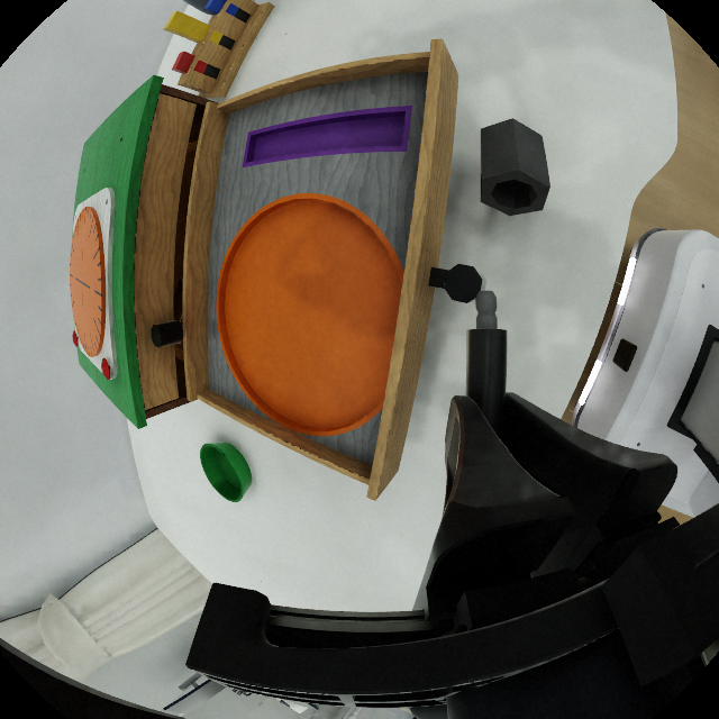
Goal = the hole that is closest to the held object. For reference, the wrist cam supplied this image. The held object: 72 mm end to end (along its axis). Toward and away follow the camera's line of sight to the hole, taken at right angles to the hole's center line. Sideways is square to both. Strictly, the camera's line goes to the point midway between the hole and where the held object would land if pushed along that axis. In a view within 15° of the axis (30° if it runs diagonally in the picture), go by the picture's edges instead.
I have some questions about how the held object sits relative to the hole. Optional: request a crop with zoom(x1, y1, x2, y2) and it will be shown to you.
zoom(339, 140, 719, 520)
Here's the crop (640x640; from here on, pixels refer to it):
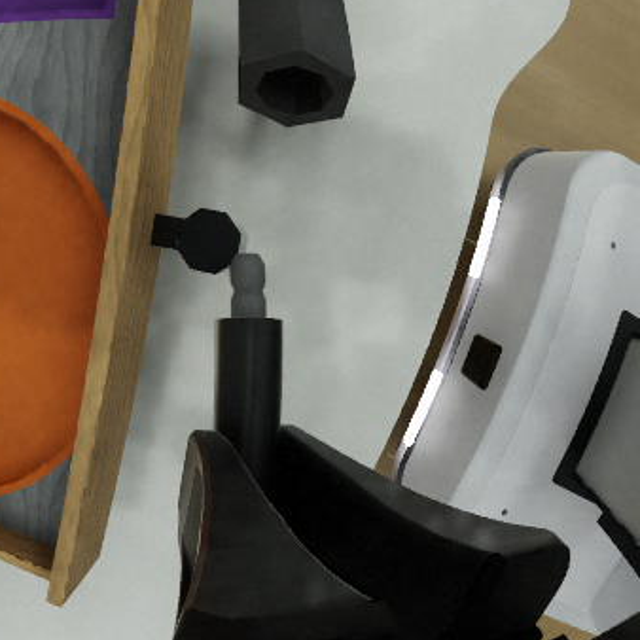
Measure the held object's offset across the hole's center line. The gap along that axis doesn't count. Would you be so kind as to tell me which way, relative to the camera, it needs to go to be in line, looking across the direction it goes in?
Toward the camera
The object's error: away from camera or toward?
Away from the camera.
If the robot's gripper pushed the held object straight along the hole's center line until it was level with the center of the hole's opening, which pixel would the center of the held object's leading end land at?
(253,98)
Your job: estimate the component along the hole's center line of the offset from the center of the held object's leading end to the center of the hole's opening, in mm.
43 mm
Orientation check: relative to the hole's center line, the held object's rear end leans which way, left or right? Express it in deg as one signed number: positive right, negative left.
6
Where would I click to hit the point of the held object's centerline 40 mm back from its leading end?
(246,438)
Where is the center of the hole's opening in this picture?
(294,91)
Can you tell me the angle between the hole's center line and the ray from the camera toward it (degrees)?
51°
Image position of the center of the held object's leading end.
(247,254)
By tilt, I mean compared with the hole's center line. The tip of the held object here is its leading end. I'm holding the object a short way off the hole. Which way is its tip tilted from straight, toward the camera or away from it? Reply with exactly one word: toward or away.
toward
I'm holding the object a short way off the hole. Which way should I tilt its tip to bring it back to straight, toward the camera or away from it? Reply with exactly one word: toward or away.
away
